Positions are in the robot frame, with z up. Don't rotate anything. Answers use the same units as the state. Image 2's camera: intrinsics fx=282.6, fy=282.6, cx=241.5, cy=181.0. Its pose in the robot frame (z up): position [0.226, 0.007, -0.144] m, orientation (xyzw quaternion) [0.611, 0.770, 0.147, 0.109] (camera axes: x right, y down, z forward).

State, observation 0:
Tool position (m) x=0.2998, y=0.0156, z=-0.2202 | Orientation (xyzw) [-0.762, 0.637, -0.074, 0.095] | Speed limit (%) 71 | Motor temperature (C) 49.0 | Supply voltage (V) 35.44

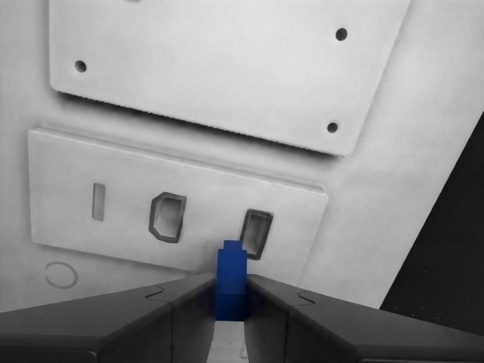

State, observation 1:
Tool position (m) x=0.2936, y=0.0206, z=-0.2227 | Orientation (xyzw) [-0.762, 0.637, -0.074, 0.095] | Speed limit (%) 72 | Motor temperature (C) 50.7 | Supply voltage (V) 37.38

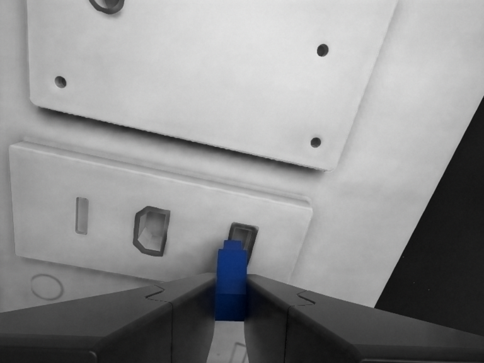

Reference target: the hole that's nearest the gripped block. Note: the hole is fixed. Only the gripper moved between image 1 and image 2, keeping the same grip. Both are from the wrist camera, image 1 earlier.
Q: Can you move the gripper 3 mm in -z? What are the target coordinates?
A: x=0.2936, y=0.0206, z=-0.2257

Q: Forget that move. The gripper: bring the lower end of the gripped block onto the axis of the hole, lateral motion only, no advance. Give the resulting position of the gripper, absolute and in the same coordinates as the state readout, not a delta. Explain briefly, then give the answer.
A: Now at x=0.2936, y=0.0206, z=-0.2227
Move by x=-0.0008, y=0.0027, z=0.0000
x: 0.2936 - 0.0008 = 0.2928
y: 0.0206 + 0.0027 = 0.0233
z: -0.2227 + 0.0000 = -0.2227
=> x=0.2928, y=0.0233, z=-0.2227

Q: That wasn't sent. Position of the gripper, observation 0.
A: x=0.2998, y=0.0156, z=-0.2202
